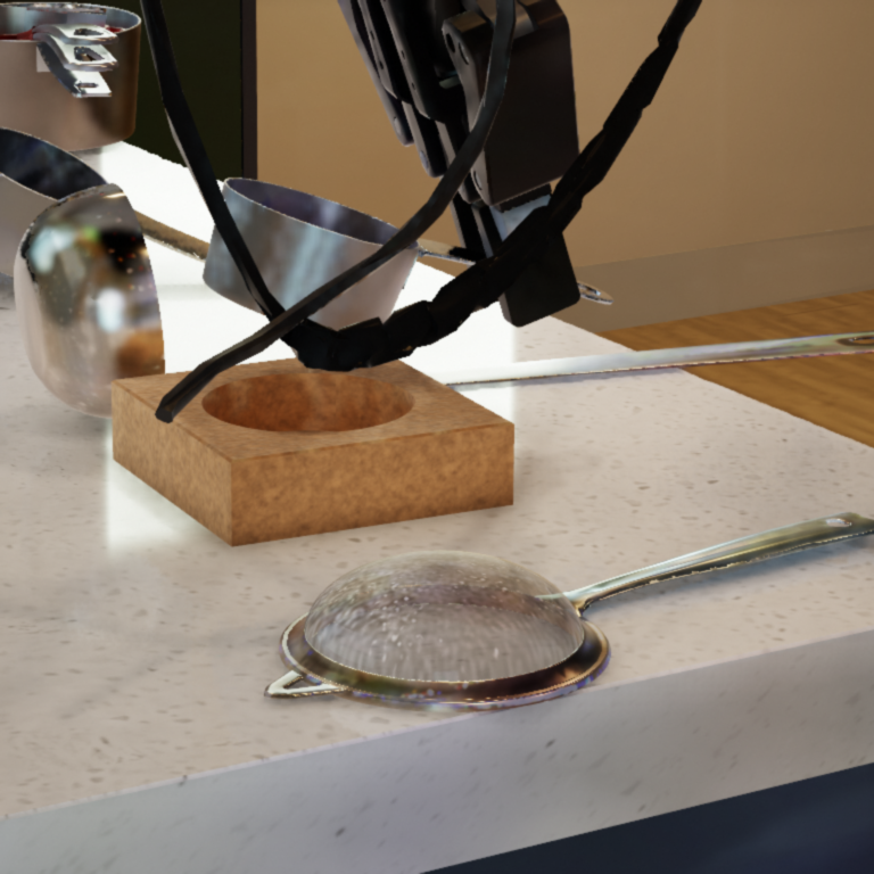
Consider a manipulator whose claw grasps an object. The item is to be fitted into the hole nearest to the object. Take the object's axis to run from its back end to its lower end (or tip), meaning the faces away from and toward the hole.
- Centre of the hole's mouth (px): (308, 402)
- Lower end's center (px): (291, 308)
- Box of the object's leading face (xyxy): [201, 275, 381, 342]
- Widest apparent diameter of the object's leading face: 189 px
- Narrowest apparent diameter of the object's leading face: 32 px
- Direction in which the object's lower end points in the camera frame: [-0.32, 0.93, 0.19]
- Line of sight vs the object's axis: 80 deg
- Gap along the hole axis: 21.5 mm
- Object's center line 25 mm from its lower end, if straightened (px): (290, 218)
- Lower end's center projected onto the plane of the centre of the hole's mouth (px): (291, 385)
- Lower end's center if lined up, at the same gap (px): (308, 324)
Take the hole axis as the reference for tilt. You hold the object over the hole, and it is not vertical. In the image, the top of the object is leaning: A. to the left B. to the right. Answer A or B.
B
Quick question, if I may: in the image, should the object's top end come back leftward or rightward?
It should come back 18° leftward.
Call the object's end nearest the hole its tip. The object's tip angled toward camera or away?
toward
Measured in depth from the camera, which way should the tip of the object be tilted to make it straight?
Away from the camera
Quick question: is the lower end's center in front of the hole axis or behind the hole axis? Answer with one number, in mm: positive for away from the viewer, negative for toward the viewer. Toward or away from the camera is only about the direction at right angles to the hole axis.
16.5
